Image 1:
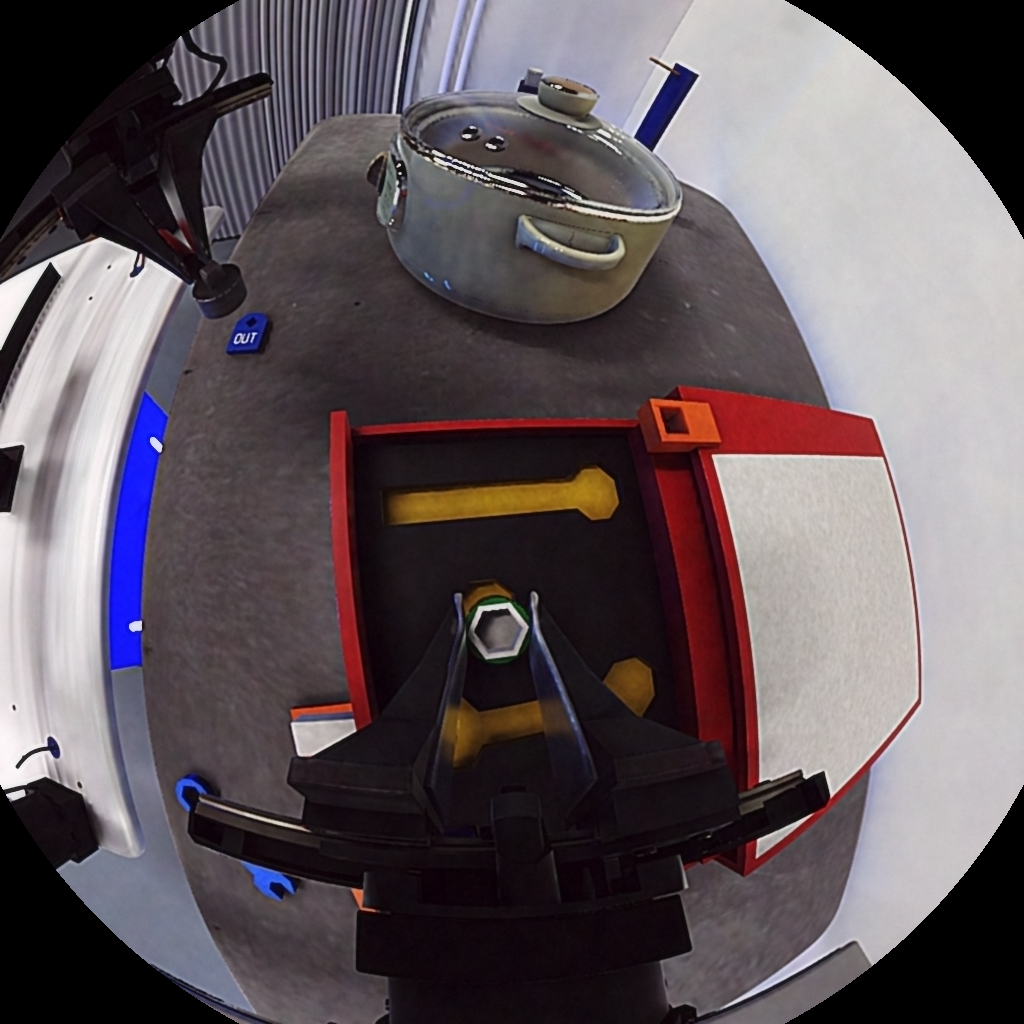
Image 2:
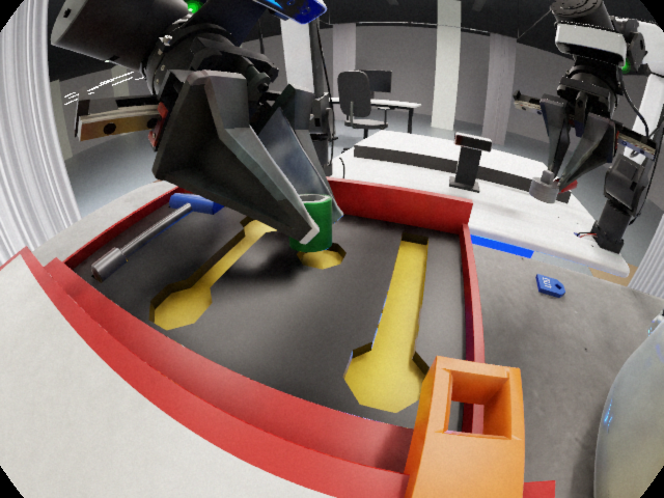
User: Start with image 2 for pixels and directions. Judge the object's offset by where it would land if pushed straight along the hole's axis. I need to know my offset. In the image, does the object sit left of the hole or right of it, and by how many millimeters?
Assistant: Left of it, 5.4 mm
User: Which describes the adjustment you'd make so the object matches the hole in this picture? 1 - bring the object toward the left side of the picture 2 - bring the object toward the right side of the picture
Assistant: 2
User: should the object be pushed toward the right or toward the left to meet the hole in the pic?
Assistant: toward the right
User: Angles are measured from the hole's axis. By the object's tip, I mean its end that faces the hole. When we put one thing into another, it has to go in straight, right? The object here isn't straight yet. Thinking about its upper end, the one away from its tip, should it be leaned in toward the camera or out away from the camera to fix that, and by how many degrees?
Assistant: In toward the camera, 11 degrees.
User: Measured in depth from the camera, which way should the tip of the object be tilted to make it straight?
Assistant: Away from the camera
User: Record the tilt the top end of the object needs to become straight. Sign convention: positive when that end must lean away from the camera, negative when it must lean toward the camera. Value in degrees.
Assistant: -11°
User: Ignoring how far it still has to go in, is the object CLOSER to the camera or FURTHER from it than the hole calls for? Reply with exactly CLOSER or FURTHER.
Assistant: FURTHER
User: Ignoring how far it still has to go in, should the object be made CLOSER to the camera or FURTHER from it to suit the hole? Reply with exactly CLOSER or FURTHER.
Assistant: CLOSER
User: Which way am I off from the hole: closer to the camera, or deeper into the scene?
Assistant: Deeper into the scene.
